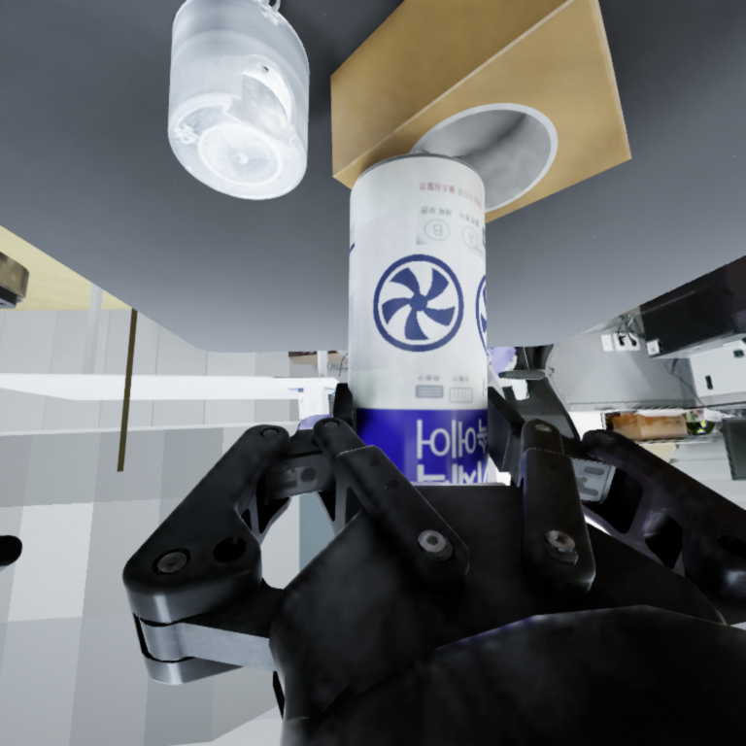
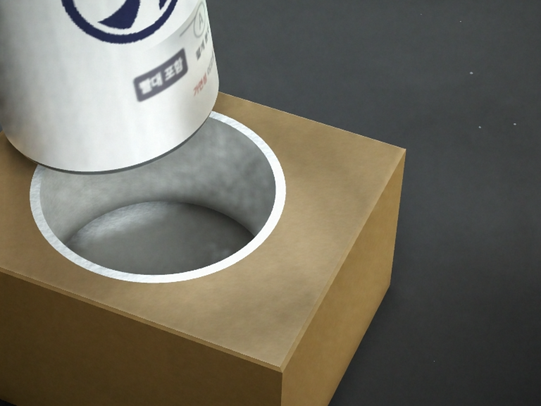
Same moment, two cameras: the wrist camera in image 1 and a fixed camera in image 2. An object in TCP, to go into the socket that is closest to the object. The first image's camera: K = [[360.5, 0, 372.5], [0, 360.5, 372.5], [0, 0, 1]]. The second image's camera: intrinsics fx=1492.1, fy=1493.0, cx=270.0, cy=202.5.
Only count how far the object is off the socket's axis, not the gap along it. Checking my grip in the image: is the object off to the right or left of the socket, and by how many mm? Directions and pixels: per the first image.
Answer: Left, 27 mm

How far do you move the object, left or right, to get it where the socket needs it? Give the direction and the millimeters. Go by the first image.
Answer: 27 mm right

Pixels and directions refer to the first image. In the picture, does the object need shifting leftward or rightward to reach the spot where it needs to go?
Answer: It needs shifting rightward.

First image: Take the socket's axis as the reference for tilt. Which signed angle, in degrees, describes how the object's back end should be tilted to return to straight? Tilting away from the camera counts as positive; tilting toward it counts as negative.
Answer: -6°

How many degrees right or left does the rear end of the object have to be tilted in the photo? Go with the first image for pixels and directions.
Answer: 4° right.

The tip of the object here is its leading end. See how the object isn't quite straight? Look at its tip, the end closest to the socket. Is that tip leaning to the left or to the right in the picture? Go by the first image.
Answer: Right
